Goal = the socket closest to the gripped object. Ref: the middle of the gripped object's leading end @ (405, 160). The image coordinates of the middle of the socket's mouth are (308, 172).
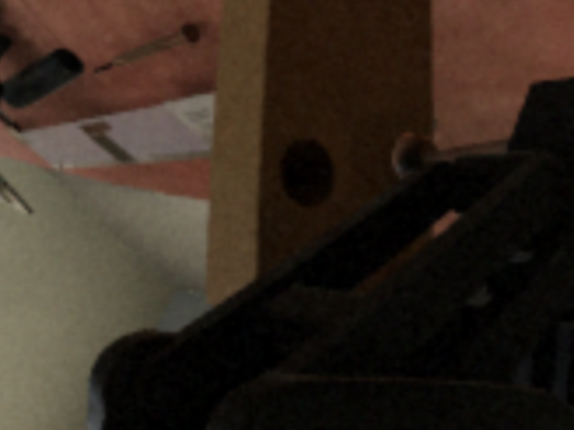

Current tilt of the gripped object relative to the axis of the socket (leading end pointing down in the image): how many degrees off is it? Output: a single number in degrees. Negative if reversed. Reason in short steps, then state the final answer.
Leading end at (405, 160)
10 mm back along its center line: (451, 153)
If it were straight, that would be at (448, 155)
The difference has a component of 1.5 px up in the image
At about 5.9 px/mm, that's 1.5 / 5.9 = 0.3 mm
Its tail end leans asin(0.3 / 10) = 2° that way, so its leading end points down in the image
Answer: 2
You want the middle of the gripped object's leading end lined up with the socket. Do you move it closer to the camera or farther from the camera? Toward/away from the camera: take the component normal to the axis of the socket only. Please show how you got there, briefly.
Leading end at (405, 160), socket at (308, 172)
Gap along the axis ≈ 17.8 mm
Pushed straight in, it lands at (338, 169)
Its miss has a component of 30.6 px farther from the camera
Scale that way ≈ 3.98 px/mm
Offset = 30.6 / 3.98 = 7.7 mm
Answer: closer
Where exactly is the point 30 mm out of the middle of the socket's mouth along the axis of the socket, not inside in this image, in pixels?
(428, 157)
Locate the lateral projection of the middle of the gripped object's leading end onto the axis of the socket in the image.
(374, 164)
